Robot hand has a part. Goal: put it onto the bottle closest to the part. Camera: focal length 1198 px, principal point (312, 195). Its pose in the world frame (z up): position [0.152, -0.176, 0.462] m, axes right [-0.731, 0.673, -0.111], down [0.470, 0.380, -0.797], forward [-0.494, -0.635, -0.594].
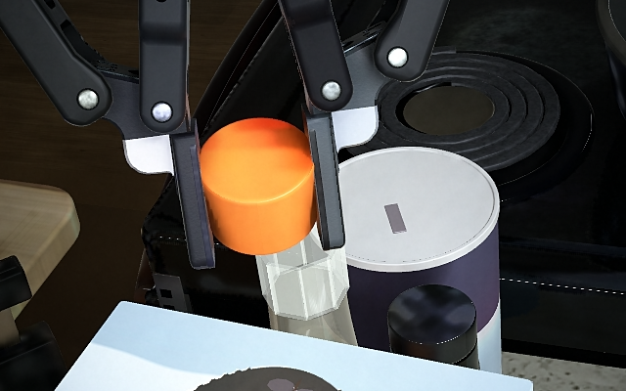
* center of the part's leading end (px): (263, 213)
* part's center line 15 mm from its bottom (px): (258, 177)
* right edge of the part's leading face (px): (317, 206)
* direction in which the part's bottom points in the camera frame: [0.06, 0.66, 0.75]
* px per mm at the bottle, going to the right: 3.5
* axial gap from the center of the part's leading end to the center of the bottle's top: 13.2 mm
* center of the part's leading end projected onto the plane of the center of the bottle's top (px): (269, 250)
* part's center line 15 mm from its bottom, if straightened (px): (255, 170)

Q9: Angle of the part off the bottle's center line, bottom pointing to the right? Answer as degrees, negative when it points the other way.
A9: -1.6

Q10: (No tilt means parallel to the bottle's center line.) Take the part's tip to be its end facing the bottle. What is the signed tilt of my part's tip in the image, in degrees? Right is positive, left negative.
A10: -1.6°

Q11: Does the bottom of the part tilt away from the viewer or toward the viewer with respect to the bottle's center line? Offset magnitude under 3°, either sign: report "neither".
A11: away

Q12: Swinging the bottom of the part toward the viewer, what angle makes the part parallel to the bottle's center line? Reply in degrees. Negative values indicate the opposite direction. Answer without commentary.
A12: +11.9

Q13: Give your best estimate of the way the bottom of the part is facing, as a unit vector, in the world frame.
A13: [-0.10, -0.18, -0.98]

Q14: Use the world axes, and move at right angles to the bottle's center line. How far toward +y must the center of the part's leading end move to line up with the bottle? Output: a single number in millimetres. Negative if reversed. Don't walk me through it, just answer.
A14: +3.5

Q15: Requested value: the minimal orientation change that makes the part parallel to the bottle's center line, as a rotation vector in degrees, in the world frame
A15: [11, -6, 0]

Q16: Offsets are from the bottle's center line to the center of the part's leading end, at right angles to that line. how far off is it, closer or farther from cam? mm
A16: closer, 1.8 mm

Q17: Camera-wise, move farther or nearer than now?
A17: Farther

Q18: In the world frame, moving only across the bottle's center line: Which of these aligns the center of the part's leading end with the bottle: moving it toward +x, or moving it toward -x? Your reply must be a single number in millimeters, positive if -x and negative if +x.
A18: +8.0
